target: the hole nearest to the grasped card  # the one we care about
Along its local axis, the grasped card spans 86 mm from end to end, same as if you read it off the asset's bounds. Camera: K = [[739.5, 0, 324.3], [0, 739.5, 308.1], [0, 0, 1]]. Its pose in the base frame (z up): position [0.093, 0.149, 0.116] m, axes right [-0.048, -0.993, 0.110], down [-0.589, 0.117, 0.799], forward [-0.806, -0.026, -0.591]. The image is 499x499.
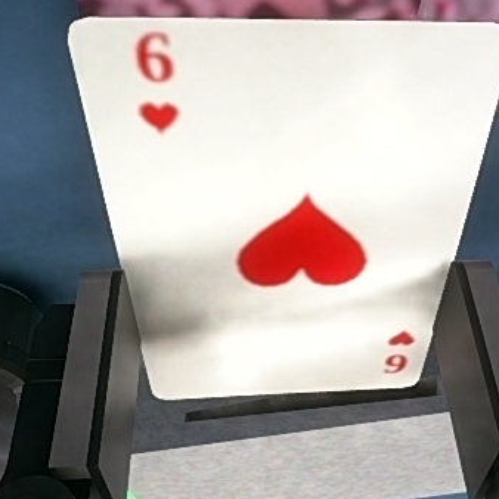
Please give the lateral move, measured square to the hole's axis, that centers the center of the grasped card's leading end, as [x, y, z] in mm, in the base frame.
[0.2, -3.7, -6.5]

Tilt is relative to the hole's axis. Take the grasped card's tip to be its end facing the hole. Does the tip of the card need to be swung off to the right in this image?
Yes.

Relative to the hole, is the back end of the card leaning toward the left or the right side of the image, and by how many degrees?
Toward the right side, 9 degrees

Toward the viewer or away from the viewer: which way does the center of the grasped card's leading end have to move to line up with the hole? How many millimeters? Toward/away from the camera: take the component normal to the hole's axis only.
away, 6 mm

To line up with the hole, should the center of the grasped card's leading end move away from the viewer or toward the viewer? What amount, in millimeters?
away, 6 mm

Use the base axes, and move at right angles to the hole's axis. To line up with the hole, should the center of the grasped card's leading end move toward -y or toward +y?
-y
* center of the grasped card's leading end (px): (287, 393)
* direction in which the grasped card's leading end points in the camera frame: [-0.05, 0.63, 0.78]

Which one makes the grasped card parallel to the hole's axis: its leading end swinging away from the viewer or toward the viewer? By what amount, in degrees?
away, 1°
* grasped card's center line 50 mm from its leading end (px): (291, 227)

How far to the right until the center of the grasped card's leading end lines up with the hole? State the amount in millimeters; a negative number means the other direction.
5

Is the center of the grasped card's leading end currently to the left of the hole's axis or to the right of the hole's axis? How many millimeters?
left, 5 mm
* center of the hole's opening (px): (310, 399)

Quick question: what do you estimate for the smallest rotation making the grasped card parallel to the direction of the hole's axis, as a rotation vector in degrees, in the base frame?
[0, -2, 9]
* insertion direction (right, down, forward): [0.11, 0.58, 0.81]
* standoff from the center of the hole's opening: 16 mm
